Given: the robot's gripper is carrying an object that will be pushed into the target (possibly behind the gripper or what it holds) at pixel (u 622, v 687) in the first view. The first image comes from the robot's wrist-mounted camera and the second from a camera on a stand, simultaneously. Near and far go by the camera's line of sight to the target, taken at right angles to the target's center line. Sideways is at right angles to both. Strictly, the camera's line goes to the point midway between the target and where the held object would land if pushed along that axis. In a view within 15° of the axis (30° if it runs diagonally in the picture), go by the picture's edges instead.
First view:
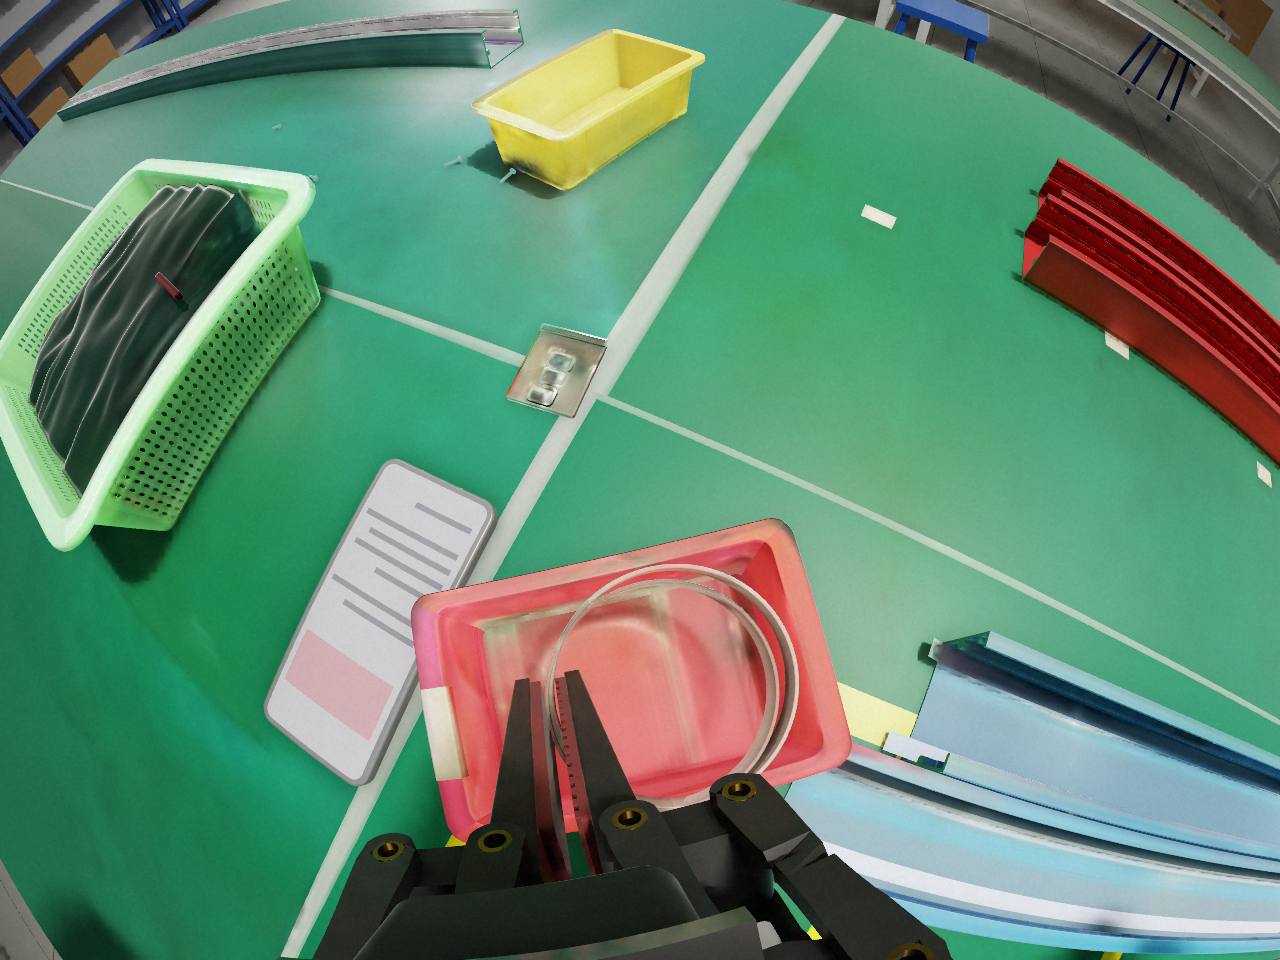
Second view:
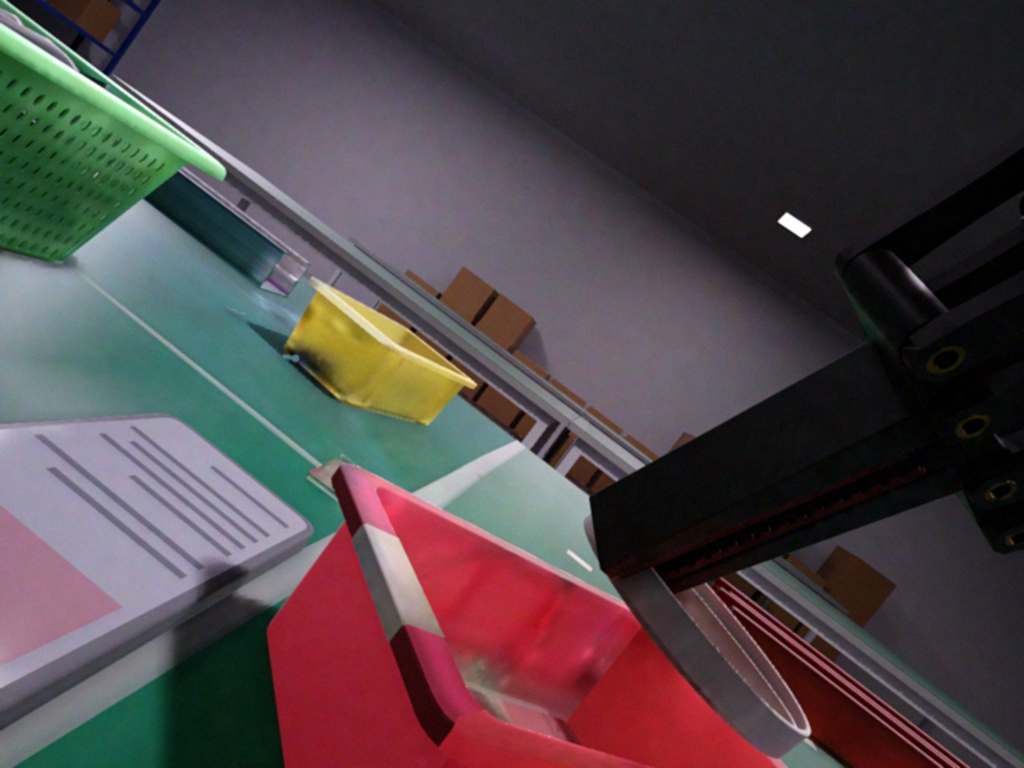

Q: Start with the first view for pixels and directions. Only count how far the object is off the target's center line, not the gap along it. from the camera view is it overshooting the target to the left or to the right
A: to the right
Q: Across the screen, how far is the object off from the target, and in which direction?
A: 14.7 mm to the right
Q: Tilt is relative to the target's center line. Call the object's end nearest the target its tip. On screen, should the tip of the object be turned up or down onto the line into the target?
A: down
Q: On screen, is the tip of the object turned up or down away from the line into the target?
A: up
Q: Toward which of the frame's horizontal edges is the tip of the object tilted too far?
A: Toward the top edge
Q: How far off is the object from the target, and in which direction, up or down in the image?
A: 1.4 mm down
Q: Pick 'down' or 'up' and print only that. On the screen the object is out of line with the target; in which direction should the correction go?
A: up
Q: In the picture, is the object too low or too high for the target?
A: It's too low in the picture.
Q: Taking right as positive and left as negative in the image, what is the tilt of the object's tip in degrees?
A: -9°
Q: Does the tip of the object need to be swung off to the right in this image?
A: Yes.
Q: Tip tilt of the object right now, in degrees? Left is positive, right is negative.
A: +9°
